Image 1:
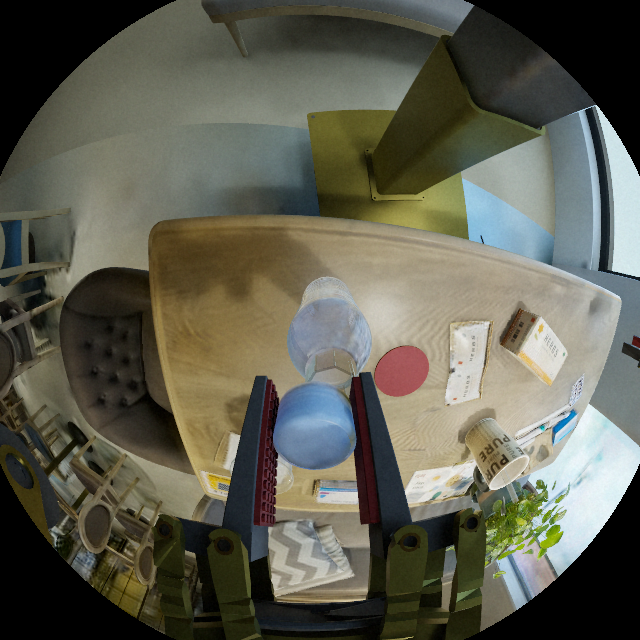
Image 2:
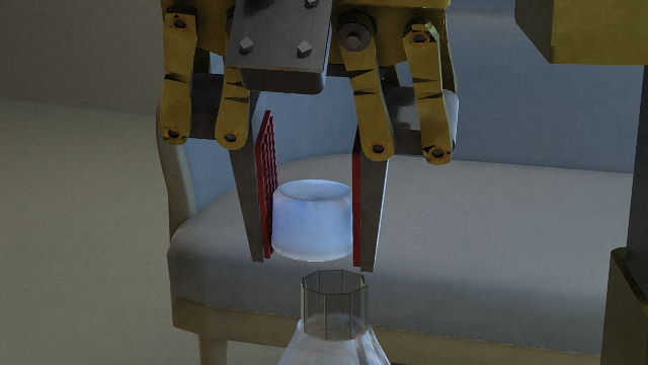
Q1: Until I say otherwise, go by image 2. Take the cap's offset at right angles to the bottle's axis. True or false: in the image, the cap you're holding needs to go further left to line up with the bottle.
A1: False
